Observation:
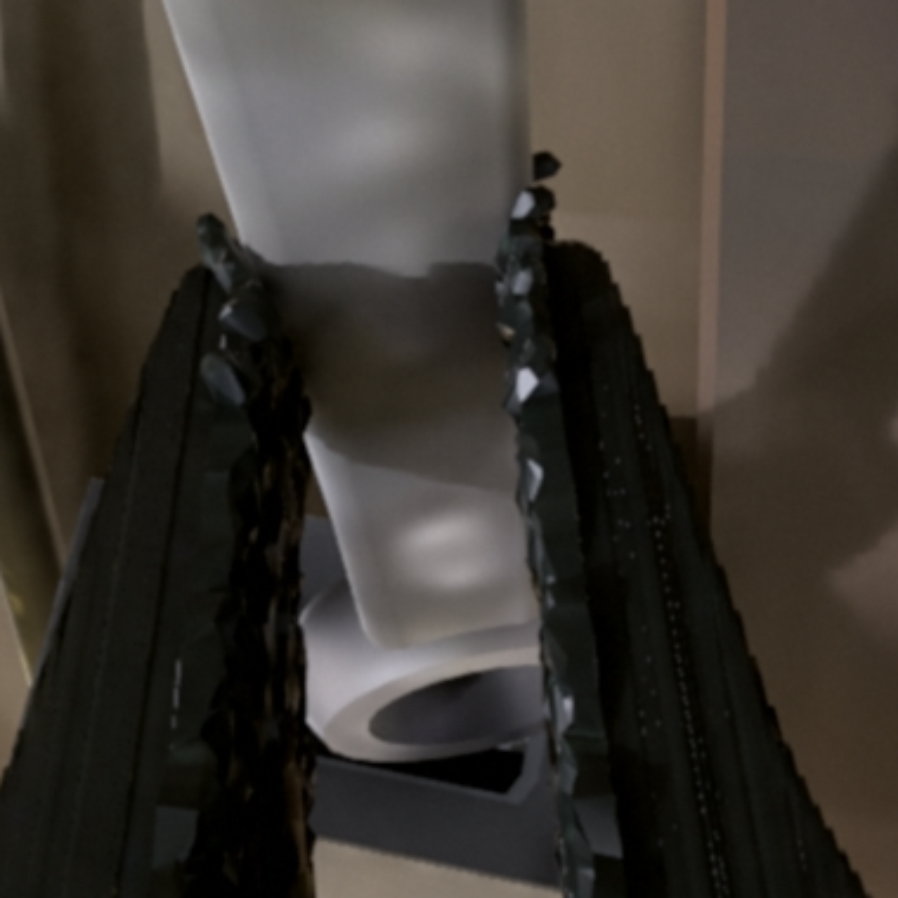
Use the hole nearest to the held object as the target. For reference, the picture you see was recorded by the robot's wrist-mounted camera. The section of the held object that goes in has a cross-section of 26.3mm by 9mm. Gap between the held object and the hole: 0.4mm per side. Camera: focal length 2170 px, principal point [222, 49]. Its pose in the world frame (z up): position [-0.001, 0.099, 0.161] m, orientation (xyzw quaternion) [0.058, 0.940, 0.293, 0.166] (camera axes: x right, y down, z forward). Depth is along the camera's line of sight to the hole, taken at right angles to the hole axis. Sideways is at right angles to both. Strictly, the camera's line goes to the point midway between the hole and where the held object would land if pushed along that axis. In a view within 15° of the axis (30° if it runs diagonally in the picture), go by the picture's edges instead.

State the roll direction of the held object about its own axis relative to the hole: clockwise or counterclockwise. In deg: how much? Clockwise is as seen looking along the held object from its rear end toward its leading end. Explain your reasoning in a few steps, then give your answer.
Across its leading end, its midline runs from [403, 715] to [541, 684]
Matched to the hole, that would run from [402, 685] to [542, 714]
So it's rolled about 24° counterclockwise
Answer: 24 deg counterclockwise

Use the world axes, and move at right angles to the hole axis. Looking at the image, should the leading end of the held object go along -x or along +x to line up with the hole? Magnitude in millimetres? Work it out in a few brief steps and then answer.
Move right ≈ -8.0 mm, along [-0.83, -0.15, -0.53]
Move farther from the camera ≈ 3.8 mm, along [0.54, -0.38, -0.75]
x: -8.0 × -0.83 + 3.8 × 0.54 = 8.7 mm
Answer: 8.7 mm +x

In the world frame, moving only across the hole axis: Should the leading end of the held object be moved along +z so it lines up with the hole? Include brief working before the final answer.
Move right ≈ -8.0 mm, along [-0.83, -0.15, -0.53]
Move farther from the camera ≈ 3.8 mm, along [0.54, -0.38, -0.75]
z: -8.0 × -0.53 + 3.8 × -0.75 = 1.4 mm
Answer: Yes

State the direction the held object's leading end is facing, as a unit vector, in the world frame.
[0.15, 0.92, -0.37]

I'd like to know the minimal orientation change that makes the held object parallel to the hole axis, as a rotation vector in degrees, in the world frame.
[-2, 1, 3]

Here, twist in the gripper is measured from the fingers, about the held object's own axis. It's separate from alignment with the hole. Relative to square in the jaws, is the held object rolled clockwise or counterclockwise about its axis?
Counterclockwise

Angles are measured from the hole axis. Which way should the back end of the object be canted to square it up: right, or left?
It should be canted left.

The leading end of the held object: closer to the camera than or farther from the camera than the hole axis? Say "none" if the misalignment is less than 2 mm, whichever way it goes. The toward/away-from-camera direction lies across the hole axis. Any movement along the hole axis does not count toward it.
Closer

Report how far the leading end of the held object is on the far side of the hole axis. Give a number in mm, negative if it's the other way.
-3.8

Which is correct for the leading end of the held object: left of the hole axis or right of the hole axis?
Right

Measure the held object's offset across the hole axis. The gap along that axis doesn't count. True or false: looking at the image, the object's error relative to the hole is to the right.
True

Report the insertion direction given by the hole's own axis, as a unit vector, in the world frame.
[0.10, 0.91, -0.40]

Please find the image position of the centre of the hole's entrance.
[371, 707]

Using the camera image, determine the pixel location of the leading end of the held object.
[472, 700]

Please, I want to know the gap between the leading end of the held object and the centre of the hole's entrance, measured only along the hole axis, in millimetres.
1.8

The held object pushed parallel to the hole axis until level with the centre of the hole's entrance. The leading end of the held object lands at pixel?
[474, 706]
